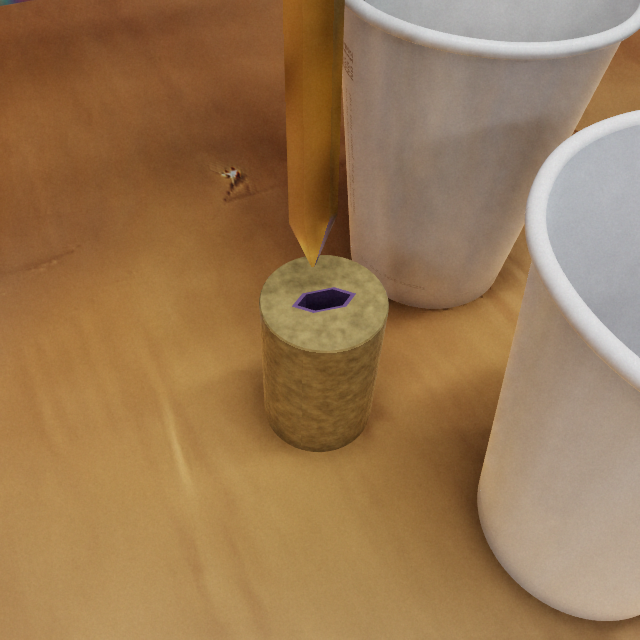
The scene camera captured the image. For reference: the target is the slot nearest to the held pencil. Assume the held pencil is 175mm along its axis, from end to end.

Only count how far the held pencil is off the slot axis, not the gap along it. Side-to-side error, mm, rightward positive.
-3.4 mm
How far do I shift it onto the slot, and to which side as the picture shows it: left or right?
3.4 mm to the right
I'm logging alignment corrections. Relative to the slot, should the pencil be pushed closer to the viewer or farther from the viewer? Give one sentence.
It should be pushed closer to the viewer.
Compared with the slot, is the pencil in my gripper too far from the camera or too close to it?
It's too far from the camera.
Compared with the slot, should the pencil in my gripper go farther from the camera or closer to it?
It should go closer to the camera.
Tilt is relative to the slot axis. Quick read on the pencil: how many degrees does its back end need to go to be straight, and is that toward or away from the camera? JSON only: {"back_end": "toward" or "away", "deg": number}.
{"back_end": "toward", "deg": 5}
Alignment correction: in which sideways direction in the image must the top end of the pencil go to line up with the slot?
Right
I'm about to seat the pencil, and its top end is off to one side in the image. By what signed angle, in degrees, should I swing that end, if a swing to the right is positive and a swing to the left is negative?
2°
